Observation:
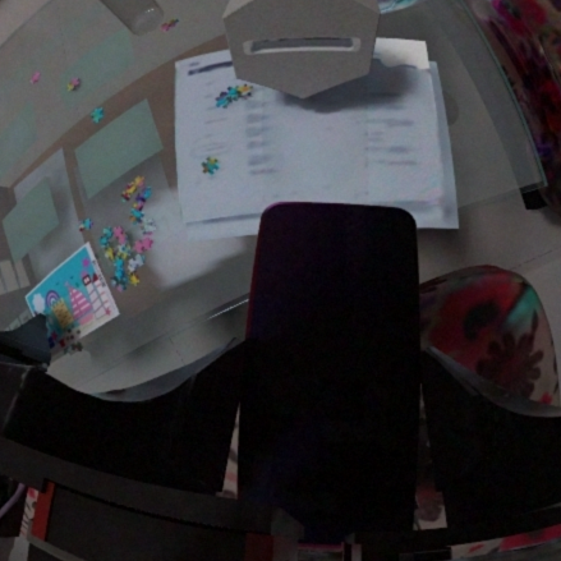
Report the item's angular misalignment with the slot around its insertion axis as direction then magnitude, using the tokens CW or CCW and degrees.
CCW 2
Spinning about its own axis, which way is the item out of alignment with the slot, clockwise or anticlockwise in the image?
It's out anticlockwise.
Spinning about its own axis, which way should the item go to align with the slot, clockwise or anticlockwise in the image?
It should go clockwise.
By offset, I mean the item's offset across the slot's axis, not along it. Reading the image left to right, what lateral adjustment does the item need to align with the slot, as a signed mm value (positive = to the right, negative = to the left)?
-23.5 mm
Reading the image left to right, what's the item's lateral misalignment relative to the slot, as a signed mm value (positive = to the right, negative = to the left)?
+23.5 mm
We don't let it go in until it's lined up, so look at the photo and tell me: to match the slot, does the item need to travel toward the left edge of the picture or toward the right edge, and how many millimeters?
Toward the left edge, 23.5 mm
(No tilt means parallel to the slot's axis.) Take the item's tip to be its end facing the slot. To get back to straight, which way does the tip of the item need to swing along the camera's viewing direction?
Toward the camera
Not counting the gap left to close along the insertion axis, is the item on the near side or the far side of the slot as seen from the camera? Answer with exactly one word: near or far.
near
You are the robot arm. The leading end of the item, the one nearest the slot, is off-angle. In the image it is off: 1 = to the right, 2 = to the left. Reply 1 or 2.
1
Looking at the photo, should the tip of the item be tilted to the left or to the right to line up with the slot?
To the left.
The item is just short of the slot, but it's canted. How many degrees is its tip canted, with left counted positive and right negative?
-5°
